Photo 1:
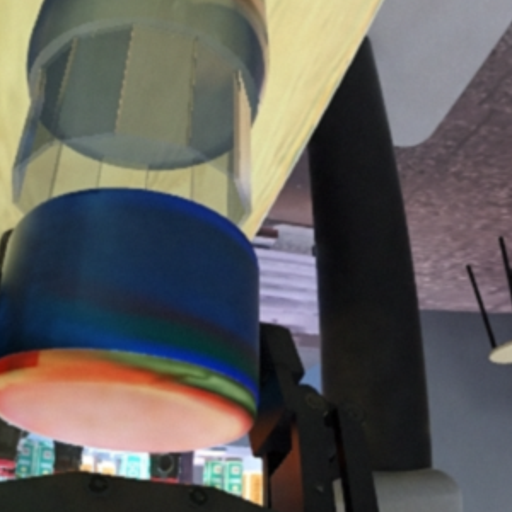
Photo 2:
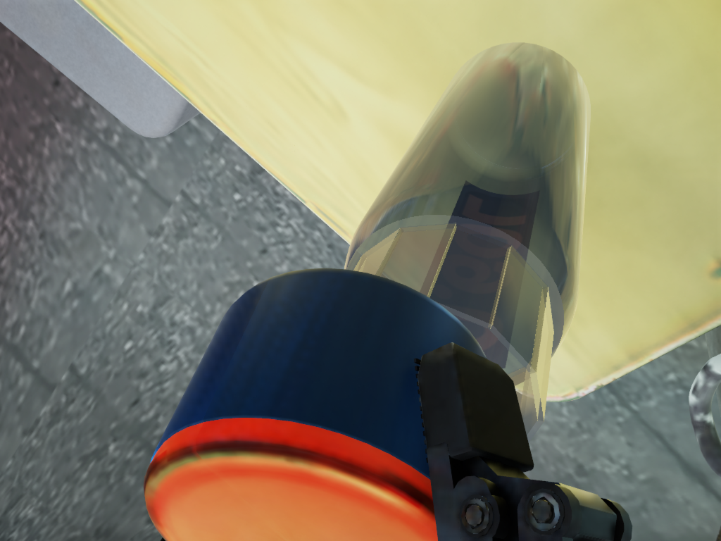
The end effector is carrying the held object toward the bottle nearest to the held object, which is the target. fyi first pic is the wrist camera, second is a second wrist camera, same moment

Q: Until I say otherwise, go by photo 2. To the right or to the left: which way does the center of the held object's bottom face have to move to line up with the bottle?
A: Right
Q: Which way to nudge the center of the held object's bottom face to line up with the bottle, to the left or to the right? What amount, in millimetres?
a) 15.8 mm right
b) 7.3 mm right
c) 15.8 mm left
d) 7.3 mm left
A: a
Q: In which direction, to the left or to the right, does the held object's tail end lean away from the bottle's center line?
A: Right
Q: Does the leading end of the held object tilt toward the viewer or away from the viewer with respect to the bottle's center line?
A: Toward
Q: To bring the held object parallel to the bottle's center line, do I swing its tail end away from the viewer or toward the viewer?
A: Toward
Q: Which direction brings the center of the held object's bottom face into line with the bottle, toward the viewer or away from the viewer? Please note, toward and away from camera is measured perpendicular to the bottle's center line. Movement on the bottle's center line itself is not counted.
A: Away
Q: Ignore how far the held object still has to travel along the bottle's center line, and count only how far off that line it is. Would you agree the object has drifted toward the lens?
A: Yes
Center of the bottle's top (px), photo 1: (129, 208)
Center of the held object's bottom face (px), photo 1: (132, 266)
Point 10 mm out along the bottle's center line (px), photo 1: (124, 247)
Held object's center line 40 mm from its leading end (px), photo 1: (117, 420)
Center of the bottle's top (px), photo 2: (419, 392)
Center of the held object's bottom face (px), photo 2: (352, 376)
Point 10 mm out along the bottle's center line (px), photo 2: (409, 424)
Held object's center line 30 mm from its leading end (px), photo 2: (316, 495)
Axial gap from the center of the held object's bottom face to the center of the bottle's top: 7.3 mm
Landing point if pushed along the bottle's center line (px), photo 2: (362, 355)
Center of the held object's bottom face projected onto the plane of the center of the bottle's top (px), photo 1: (135, 241)
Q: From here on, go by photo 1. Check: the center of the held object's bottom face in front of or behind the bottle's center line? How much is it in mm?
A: Behind, 16.2 mm
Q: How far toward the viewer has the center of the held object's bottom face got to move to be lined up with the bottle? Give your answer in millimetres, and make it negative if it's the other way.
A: 16.2
